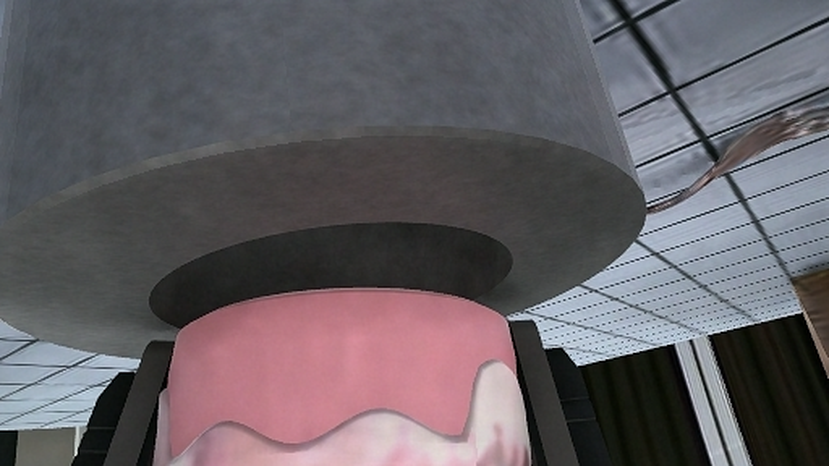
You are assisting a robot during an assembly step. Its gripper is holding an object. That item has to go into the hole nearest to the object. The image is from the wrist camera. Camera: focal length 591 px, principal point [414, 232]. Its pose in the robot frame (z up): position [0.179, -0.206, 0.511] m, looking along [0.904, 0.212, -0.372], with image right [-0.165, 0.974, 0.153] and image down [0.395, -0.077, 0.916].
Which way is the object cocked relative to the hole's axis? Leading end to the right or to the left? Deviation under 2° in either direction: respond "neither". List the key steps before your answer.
Leading end at [347, 332]
20 mm back along its center line: [349, 436]
If it were straight, that would be at [359, 435]
The difference has a component of 9.6 px to the left
At about 5.38 px/mm, that's 9.6 / 5.38 = 1.8 mm
Its back end leans asin(1.8 / 20) = 5° that way, so its leading end points to the right
Answer: right
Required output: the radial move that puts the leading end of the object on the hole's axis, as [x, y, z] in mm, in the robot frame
[-4.9, -1.1, 0.0]
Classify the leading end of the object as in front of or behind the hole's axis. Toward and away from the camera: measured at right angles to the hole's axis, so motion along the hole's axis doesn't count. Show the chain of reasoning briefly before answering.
Leading end at [347, 332], hole at [340, 295]
Gap along the axis ≈ 6.4 mm
Pushed straight in, it lands at [344, 301]
Its miss has a component of 7.1 px away from the viewer
Scale that way ≈ 1.42 px/mm
Offset = 7.1 / 1.42 = 5.0 mm
Answer: behind
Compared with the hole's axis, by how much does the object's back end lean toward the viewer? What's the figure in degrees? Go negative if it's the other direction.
1
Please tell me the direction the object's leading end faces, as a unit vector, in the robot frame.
[0.00, 0.09, -1.00]
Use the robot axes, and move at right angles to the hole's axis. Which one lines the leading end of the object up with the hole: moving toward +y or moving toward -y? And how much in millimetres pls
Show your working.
Move to the right ≈ -0.7 mm, along [-0.09, 1.00, 0.00]
Move away from the viewer ≈ -5.0 mm, along [1.00, 0.09, 0.00]
y: -0.7 × 1.0 + -5.0 × 0.09 = -1.2 mm
Answer: -y, 1.2 mm
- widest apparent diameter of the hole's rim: 367 px
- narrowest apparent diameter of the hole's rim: 110 px
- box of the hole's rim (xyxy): [148, 222, 512, 340]
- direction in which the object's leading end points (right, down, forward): [-0.07, -0.92, 0.39]
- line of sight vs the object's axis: 76°
